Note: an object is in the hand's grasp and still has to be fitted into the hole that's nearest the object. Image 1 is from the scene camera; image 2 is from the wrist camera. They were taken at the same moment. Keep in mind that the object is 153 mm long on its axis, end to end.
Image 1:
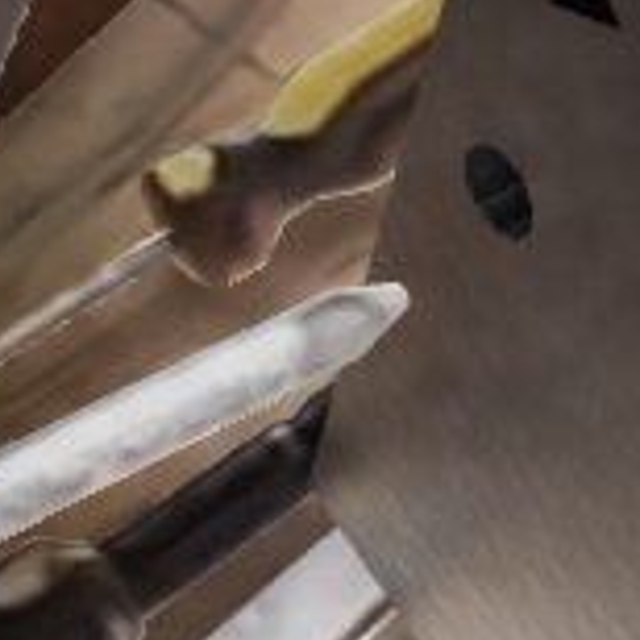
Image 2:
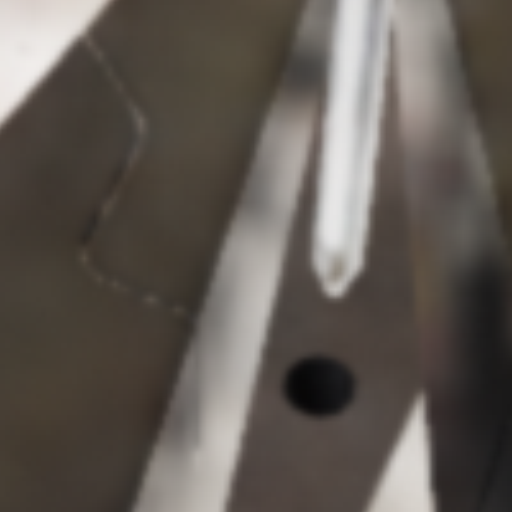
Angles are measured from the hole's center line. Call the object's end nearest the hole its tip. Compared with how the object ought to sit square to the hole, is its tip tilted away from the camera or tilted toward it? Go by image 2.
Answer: Away from the camera
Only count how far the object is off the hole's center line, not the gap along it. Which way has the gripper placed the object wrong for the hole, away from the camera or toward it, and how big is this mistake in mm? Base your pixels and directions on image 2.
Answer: Away from the camera, 4.6 mm.
